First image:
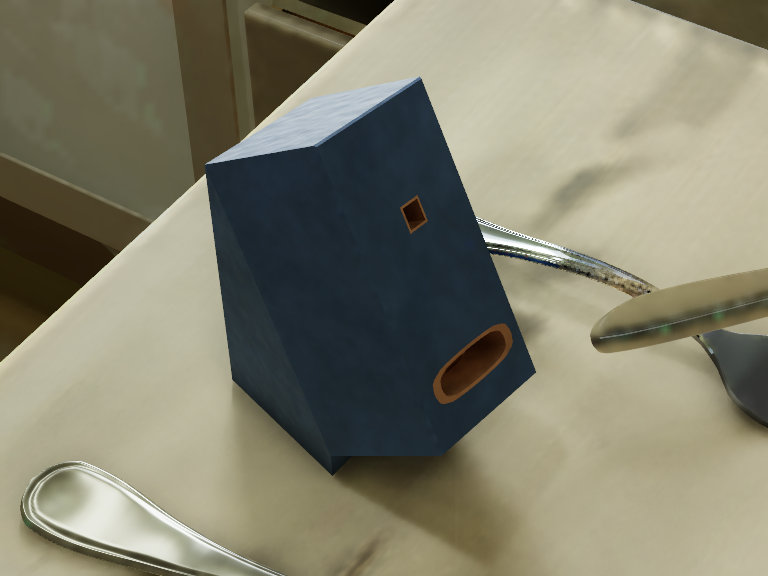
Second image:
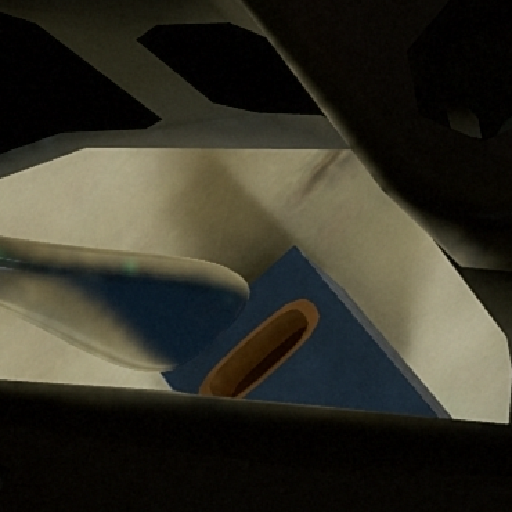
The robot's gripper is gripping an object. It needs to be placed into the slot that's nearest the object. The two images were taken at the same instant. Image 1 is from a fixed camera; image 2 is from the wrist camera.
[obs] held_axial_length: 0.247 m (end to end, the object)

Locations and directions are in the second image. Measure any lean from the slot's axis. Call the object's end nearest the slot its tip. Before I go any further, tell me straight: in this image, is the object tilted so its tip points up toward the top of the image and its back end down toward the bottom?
Yes

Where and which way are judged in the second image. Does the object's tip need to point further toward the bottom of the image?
Yes

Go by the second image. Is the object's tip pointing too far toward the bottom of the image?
No

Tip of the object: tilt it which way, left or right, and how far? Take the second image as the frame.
2° to the left

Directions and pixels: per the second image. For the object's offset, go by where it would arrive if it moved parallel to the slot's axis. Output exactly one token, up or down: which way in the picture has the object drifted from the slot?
down

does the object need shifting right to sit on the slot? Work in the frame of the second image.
no
